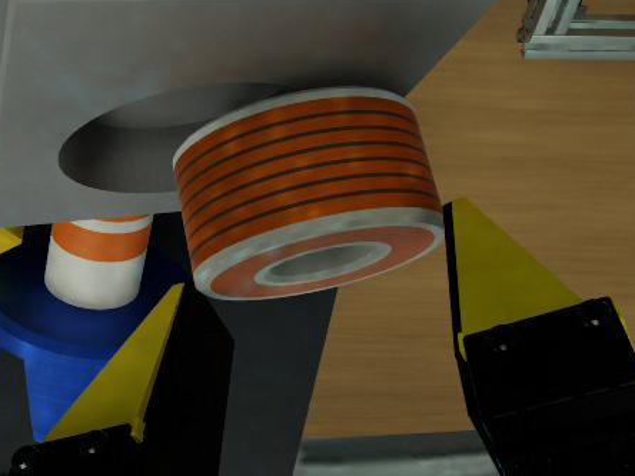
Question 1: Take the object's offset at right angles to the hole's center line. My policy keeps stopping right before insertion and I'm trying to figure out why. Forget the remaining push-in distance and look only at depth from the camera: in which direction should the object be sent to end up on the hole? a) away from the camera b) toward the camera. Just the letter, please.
b

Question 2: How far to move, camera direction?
3 mm toward the camera.

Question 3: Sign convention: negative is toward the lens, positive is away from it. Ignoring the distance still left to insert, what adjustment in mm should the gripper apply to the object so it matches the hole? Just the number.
-3

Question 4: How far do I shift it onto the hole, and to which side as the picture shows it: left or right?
17 mm to the left
